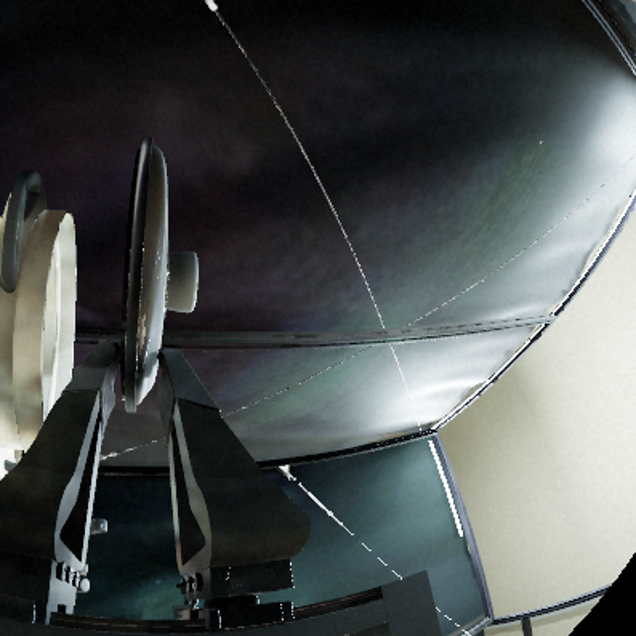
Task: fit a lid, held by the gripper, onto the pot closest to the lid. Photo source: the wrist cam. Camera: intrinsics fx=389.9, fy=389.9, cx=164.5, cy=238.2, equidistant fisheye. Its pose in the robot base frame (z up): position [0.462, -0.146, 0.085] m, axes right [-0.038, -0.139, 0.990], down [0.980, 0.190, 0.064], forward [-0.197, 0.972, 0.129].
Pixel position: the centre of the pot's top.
[63, 337]
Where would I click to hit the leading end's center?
[131, 274]
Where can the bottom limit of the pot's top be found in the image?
[61, 455]
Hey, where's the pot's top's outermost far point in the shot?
[75, 330]
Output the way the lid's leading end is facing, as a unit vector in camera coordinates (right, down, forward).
[-1.00, -0.06, -0.04]
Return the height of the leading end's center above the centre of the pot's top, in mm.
29.6 mm
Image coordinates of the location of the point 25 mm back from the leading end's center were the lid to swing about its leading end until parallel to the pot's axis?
[186, 277]
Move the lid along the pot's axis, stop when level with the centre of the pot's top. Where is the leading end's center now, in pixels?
[65, 270]
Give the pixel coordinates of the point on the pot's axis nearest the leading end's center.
[127, 341]
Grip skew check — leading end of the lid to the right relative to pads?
no
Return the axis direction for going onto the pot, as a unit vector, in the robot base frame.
[0.00, 0.00, -1.00]
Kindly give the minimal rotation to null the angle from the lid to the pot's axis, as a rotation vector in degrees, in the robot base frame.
[-5, -1, 0]
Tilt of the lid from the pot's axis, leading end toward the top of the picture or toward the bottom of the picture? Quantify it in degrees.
up, 1°
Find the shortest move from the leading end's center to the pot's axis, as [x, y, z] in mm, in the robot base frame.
[30.5, 8.3, 0.0]
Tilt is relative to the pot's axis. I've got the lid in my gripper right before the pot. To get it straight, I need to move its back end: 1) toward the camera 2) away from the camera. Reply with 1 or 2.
2
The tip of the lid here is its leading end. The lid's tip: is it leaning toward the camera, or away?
away
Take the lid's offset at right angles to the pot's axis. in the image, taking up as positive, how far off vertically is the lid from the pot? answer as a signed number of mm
+30.6 mm
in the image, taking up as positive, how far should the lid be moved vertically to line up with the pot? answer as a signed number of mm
-30.6 mm
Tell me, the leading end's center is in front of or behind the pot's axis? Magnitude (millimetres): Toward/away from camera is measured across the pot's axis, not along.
Can't tell exactly from this view: probably between 14.0 mm in front and 8.0 mm behind. A closer look or another angle would help.
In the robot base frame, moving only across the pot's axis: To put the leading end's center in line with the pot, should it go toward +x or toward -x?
+x
